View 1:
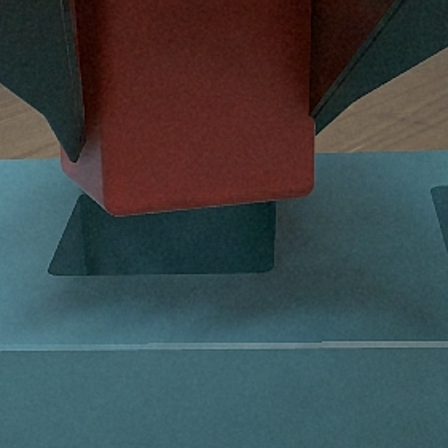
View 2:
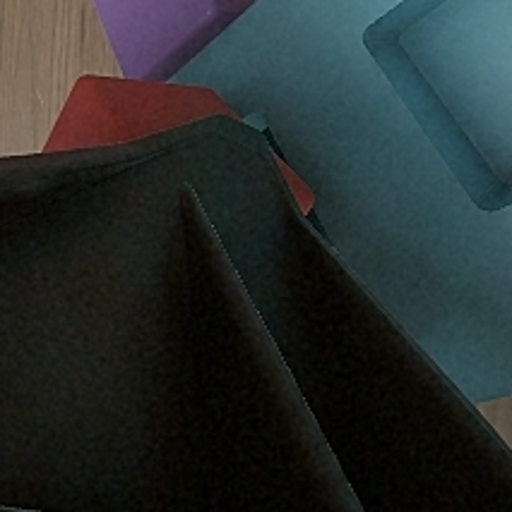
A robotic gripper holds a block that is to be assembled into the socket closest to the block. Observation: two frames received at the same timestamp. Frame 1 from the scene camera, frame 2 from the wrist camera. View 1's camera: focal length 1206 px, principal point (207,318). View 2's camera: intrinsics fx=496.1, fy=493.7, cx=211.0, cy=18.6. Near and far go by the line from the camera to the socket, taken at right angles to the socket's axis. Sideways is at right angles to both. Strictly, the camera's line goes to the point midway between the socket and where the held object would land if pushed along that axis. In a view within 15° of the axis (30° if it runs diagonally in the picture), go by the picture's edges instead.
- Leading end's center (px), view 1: (182,187)
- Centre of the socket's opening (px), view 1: (169,229)
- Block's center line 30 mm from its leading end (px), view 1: (178,34)
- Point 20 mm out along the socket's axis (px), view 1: (162,132)
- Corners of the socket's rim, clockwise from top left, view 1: (80,192), (276,188), (273,273), (44,276)
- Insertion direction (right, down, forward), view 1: [0.04, 0.89, 0.46]
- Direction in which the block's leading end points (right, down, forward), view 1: [0.02, 0.95, 0.32]
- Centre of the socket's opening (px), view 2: (240,221)
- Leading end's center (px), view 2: (220,199)
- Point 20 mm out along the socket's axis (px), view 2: (188,245)
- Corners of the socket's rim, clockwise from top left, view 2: (159,181), (257,107), (350,276), (224,332)
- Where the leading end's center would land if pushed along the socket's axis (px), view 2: (235,193)
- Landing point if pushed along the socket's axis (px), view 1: (184,216)
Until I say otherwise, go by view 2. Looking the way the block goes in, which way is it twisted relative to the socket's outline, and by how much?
Counterclockwise, 23°
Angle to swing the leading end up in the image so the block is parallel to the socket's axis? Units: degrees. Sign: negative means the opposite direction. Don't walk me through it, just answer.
8
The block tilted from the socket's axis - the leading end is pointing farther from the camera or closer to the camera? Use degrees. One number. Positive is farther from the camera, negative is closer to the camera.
0
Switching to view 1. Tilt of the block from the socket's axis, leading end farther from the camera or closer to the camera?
Closer
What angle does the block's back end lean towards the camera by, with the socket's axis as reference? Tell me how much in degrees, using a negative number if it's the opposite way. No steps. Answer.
-8
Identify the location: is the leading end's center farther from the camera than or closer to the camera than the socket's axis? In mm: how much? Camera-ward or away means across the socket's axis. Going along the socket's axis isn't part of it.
Farther, 6.1 mm
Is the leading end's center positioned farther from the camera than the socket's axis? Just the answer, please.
Yes
